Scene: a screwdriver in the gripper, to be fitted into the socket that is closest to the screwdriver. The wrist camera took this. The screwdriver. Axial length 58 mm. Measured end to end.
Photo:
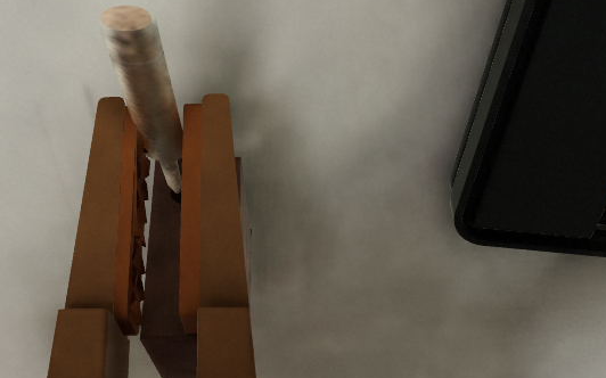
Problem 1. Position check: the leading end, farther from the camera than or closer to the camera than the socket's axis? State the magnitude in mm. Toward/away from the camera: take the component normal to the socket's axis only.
Closer, 3.4 mm
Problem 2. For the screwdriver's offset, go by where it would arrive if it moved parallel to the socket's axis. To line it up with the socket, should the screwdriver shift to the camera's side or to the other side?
the other side
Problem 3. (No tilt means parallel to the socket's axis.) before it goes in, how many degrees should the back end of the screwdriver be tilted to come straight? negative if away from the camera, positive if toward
-6°
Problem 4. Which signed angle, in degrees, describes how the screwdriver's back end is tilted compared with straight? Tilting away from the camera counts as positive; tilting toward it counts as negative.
-6°
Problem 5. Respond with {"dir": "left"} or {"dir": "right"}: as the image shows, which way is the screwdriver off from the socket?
{"dir": "left"}
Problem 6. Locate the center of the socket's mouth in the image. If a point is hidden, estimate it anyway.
(188, 194)
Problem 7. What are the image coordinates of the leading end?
(177, 191)
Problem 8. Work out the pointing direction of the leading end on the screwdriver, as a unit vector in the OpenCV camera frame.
[0.09, 0.39, 0.92]
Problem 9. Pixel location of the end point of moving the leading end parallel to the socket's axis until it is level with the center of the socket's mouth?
(182, 211)
